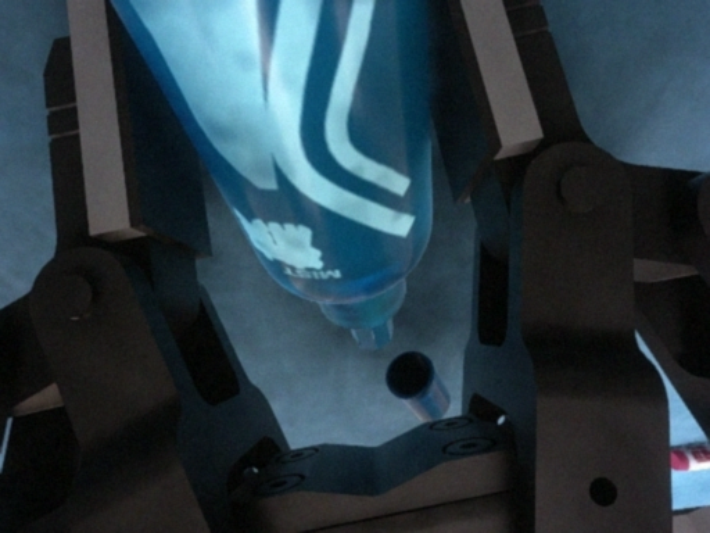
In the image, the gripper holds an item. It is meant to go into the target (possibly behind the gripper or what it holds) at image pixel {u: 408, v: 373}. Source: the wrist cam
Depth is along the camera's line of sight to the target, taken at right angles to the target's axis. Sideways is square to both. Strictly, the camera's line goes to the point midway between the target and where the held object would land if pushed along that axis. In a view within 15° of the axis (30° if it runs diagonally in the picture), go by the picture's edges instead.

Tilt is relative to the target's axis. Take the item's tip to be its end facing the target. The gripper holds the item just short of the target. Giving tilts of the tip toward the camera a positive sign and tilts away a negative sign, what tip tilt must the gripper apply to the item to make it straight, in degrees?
+10°
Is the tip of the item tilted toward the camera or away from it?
away
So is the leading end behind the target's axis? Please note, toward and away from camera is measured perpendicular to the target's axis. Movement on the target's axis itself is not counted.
yes
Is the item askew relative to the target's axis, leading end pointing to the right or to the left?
left
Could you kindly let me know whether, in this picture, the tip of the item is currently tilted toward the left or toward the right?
The tip is tilted toward the left.
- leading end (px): [373, 331]
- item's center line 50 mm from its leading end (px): [344, 231]
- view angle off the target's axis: 31°
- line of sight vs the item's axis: 29°
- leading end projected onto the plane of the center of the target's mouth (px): [394, 359]
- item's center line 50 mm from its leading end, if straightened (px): [297, 232]
